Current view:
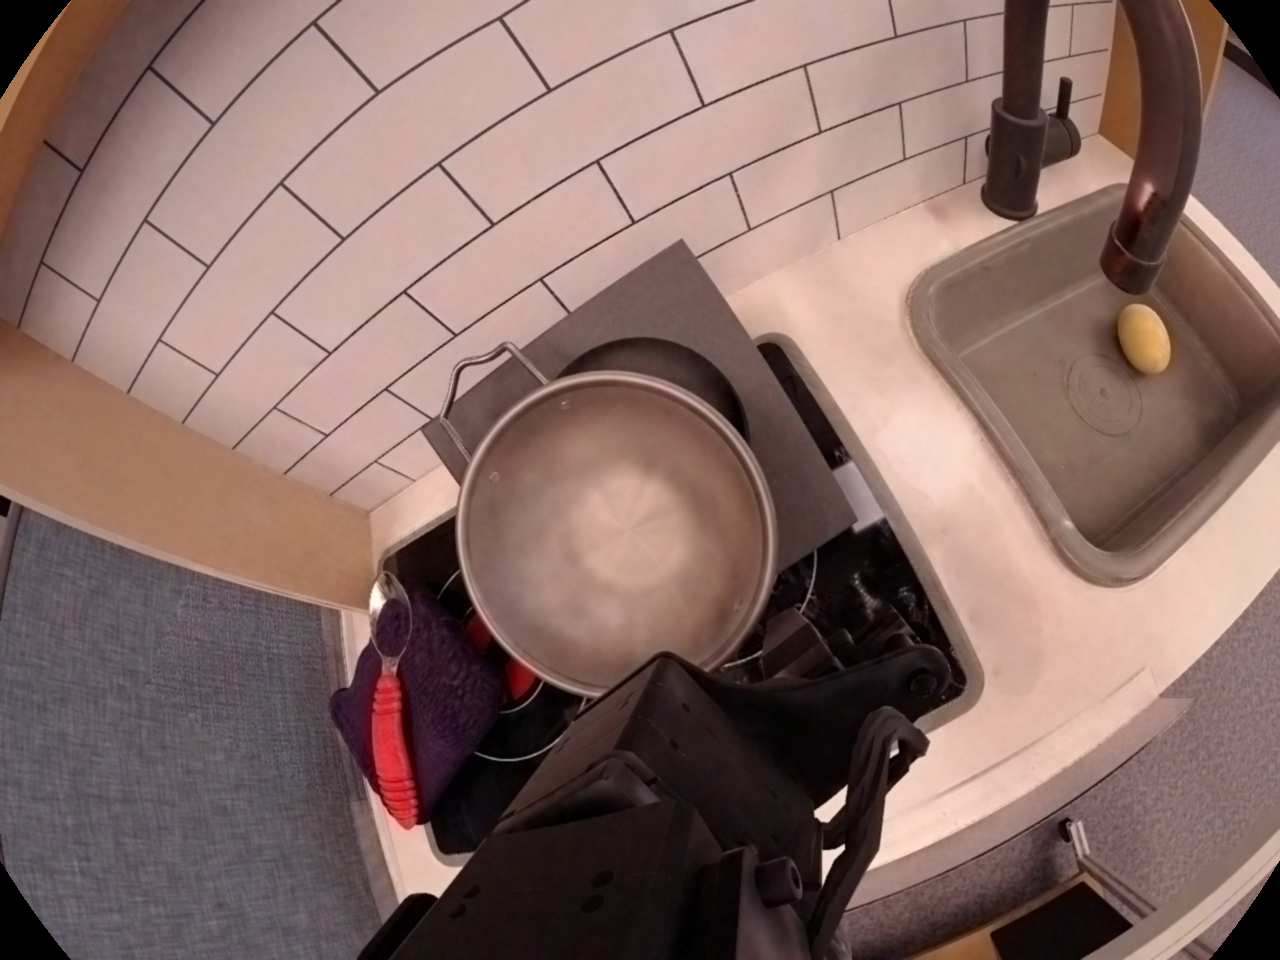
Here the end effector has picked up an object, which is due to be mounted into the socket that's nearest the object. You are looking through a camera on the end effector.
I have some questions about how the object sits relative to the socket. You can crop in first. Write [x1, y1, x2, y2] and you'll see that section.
[410, 230, 970, 790]
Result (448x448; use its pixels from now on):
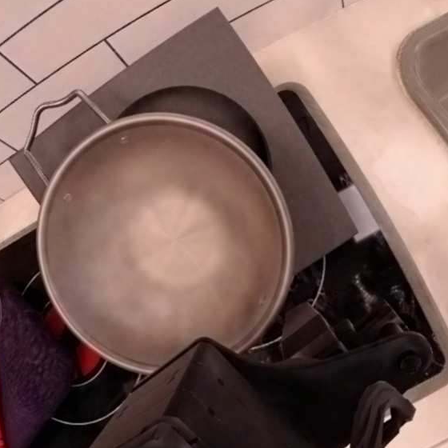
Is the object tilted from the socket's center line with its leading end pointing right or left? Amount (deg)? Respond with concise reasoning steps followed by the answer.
Leading end at (174, 239)
30 mm back along its center line: (153, 251)
If it were straight, that would be at (169, 266)
The difference has a component of 15.9 px left
At about 2.79 px/mm, that's 15.9 / 2.79 = 5.7 mm
Its tail end leans asin(5.7 / 30) = 11° that way, so its leading end points right
Answer: right, 11 degrees
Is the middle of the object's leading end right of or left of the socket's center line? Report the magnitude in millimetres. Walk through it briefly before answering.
Leading end at (174, 239), socket at (184, 174)
Gap along the axis ≈ 10.6 mm
Pushed straight in, it lands at (175, 232)
Its miss has a component of 9.1 px left
Scale that way ≈ 2.25 px/mm
Offset = 9.1 / 2.25 = 4.0 mm
Answer: left, 4.0 mm
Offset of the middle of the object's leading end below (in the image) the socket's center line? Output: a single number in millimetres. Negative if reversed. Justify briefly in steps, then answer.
Leading end at (174, 239), socket at (184, 174)
Gap along the axis ≈ 10.6 mm
Pushed straight in, it lands at (175, 232)
Its miss has a component of 57.7 px down in the image
Scale that way ≈ 2.19 px/mm
Offset = 57.7 / 2.19 = 26.3 mm
Answer: 26.3
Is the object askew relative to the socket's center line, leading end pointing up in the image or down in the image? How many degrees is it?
down, 10 degrees
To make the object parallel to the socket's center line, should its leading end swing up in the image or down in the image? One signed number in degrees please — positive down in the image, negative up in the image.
-10
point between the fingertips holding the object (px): (268, 359)
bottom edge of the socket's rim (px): (184, 257)
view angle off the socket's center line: 10 degrees
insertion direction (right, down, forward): [0.03, -0.23, 0.97]
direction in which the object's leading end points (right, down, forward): [0.22, -0.05, 0.97]
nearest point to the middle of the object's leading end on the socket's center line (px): (183, 178)
